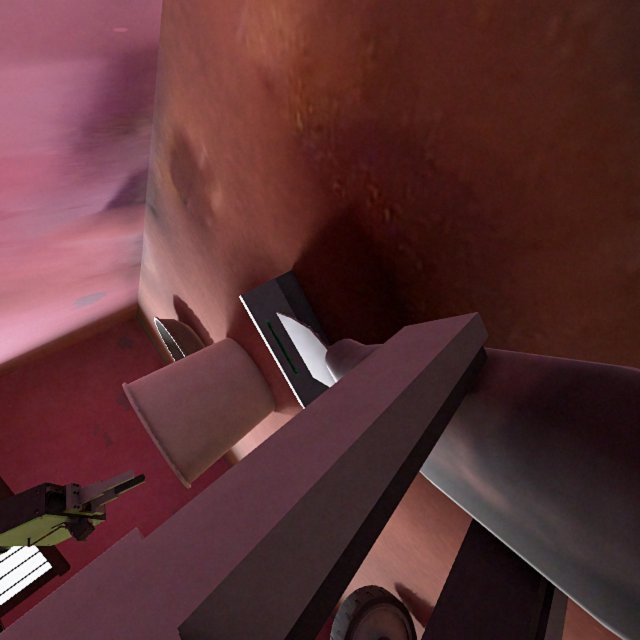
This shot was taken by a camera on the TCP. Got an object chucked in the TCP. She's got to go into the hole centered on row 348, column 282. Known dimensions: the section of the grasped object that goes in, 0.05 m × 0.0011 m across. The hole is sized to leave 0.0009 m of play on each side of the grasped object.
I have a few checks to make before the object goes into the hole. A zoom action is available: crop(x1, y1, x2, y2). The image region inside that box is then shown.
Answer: crop(200, 240, 360, 400)
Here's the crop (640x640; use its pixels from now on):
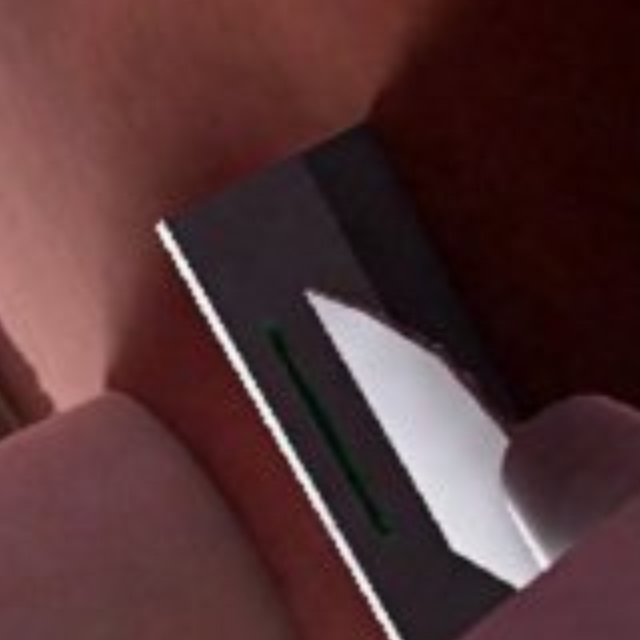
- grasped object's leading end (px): [383, 421]
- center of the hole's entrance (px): [330, 433]
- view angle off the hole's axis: 12°
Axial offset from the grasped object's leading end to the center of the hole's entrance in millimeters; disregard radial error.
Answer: Unclear when looking along the axis: about 50 to 78 mm. A side view would help.
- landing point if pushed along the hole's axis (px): [317, 388]
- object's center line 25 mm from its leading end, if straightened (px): [419, 440]
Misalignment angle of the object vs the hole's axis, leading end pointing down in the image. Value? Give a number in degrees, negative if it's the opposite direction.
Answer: 0
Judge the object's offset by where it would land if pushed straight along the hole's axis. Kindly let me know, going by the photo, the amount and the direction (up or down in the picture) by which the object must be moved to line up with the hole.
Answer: Down, 10 mm
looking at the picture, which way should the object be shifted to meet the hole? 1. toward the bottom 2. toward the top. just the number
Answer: 1
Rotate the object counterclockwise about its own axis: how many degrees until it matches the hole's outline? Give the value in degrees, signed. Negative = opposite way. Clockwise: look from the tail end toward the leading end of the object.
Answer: -1
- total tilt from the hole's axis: 0°
